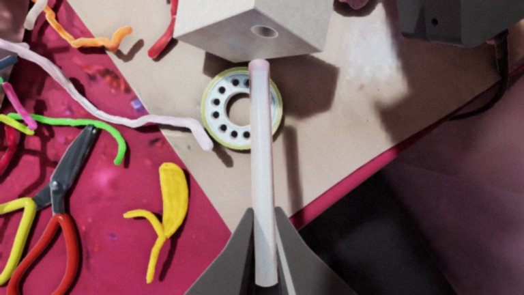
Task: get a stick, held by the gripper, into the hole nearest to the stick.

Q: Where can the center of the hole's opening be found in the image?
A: [264, 32]

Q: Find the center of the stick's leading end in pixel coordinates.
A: [258, 64]

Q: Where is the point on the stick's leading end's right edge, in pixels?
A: [269, 64]

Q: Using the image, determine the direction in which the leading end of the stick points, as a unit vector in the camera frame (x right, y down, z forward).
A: [-0.03, -0.99, 0.16]

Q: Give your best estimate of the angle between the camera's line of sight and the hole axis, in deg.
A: 69.2°

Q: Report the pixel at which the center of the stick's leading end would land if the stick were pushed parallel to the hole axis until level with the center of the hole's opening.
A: [264, 35]

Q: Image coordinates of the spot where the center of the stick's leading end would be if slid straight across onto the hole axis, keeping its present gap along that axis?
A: [258, 62]

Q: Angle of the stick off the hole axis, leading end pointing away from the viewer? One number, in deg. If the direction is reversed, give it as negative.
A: 15.2

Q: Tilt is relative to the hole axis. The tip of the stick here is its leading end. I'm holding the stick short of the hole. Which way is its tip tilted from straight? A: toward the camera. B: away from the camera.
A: B

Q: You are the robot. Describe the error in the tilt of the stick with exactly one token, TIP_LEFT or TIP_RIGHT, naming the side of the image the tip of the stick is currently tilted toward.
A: TIP_LEFT

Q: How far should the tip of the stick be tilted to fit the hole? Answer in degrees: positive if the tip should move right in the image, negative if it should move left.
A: +11.6°
